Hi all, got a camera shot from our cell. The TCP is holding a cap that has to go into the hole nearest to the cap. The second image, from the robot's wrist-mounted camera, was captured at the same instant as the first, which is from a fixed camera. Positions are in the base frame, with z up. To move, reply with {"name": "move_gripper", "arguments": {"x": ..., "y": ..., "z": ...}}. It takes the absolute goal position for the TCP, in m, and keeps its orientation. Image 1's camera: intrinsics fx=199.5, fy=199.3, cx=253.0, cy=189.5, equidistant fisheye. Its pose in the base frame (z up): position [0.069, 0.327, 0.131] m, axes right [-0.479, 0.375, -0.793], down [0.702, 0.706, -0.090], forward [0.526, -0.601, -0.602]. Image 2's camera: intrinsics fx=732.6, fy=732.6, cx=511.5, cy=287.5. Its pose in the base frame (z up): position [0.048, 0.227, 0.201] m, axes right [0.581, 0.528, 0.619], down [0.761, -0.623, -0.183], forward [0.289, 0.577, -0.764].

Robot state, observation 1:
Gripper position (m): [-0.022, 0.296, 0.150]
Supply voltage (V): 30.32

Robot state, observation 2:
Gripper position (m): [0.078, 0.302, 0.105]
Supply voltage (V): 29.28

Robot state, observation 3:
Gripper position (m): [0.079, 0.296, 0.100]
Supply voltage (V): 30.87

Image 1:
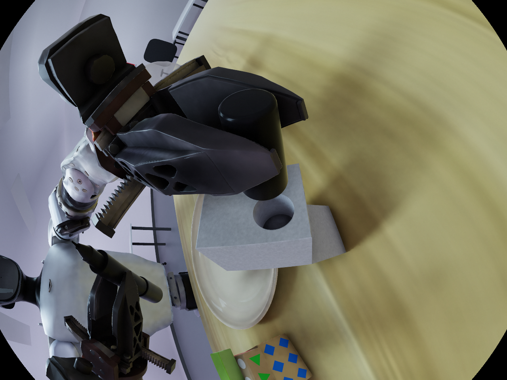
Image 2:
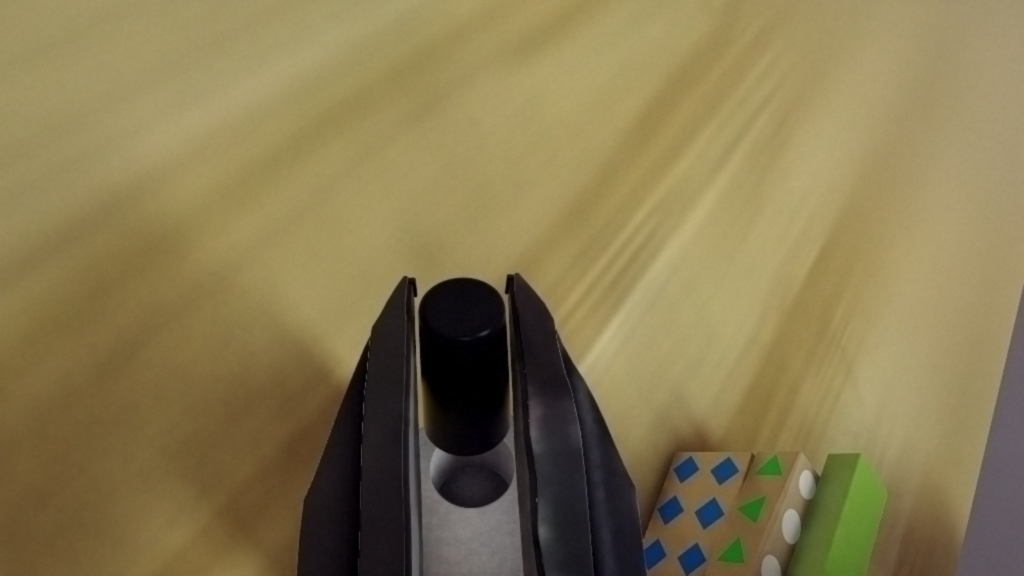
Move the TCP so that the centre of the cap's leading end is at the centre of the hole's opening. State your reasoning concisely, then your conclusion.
Now at [0.079, 0.296, 0.100]
Move by [0.014, 0.001, -0.014]
x: 0.079 + 0.014 = 0.093
y: 0.296 + 0.001 = 0.297
z: 0.100 - 0.014 = 0.086
Answer: {"name": "move_gripper", "arguments": {"x": 0.093, "y": 0.297, "z": 0.086}}

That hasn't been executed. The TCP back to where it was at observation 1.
{"name": "move_gripper", "arguments": {"x": -0.022, "y": 0.296, "z": 0.150}}
